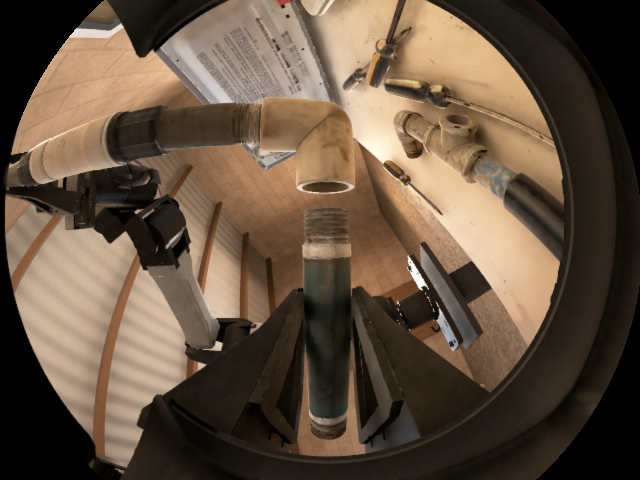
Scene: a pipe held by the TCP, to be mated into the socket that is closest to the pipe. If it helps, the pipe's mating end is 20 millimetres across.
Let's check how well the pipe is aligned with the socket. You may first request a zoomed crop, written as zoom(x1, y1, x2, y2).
zoom(220, 130, 430, 340)
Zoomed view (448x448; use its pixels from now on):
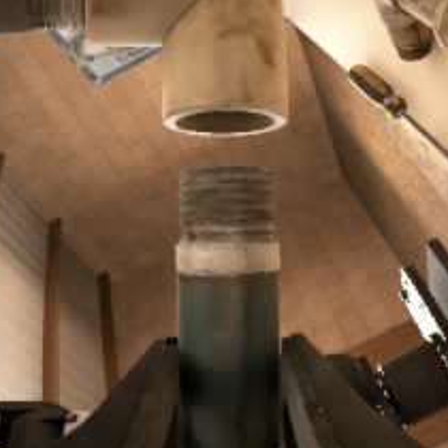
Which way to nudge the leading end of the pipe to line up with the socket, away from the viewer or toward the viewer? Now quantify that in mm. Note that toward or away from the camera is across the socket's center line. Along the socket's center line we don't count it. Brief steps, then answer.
Leading end at (226, 173), socket at (225, 123)
Gap along the axis ≈ 11.4 mm
Pushed straight in, it lands at (225, 119)
Its miss has a component of 3.8 px toward the viewer
Scale that way ≈ 1.08 px/mm
Offset = 3.8 / 1.08 = 3.5 mm
So: 3.5 mm away
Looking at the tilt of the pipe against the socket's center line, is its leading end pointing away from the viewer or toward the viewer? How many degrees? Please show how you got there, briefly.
If it were straight, the pipe would be seen about 83° from end-on
It's seen about 82° from end-on
Its tail end leans 83 - 82 = 1° toward the viewer, so its leading end points away from the viewer
So: 1° away
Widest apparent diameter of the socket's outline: 97 px
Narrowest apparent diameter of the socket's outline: 22 px
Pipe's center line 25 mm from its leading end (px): (228, 294)
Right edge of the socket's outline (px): (274, 123)
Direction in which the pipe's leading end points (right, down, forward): [-0.02, -1.00, 0.01]
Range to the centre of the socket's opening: 10.4 cm
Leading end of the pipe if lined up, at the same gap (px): (226, 175)
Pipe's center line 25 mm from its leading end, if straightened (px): (227, 294)
